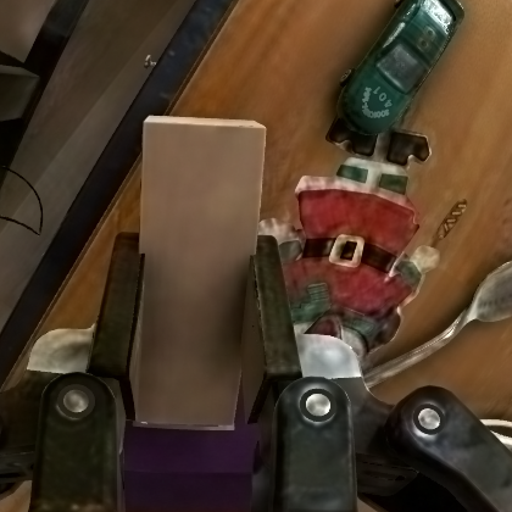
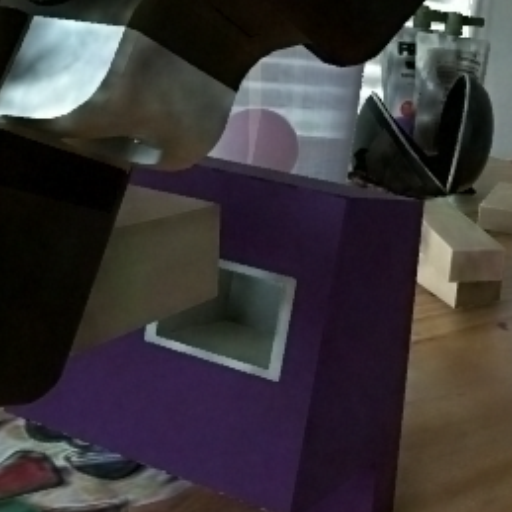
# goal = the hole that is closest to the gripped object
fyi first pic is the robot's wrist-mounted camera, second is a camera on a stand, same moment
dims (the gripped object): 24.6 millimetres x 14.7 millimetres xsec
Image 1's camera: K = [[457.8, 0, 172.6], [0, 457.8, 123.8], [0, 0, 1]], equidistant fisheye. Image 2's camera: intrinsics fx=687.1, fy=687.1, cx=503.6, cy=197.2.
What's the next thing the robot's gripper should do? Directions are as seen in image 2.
Tilt the gripped object's rear end 10° toward the top of the picture and 4° to the near side, pivoting on its leading end. Shift the gripped object 13.7 mm toward the bottom of the picture and 4.9 mm to the far side. Then push it straight in.
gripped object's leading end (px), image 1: [184, 406]
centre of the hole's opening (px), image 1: [184, 406]
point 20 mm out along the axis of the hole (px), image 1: [187, 364]
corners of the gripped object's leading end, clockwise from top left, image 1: [139, 387], [228, 391], [233, 425], [135, 422]
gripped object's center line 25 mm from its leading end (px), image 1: [190, 329]
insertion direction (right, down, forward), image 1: [-0.03, 0.96, 0.28]
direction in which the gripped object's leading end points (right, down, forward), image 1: [-0.05, 0.99, 0.10]
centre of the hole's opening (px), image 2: [217, 310]
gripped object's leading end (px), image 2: [156, 235]
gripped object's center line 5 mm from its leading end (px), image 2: [129, 242]
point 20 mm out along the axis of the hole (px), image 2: [128, 327]
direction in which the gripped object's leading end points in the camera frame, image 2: [0.33, -0.16, 0.93]
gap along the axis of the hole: 18.0 mm
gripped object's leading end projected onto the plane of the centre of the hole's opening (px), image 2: [233, 232]
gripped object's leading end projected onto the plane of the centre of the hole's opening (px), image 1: [181, 443]
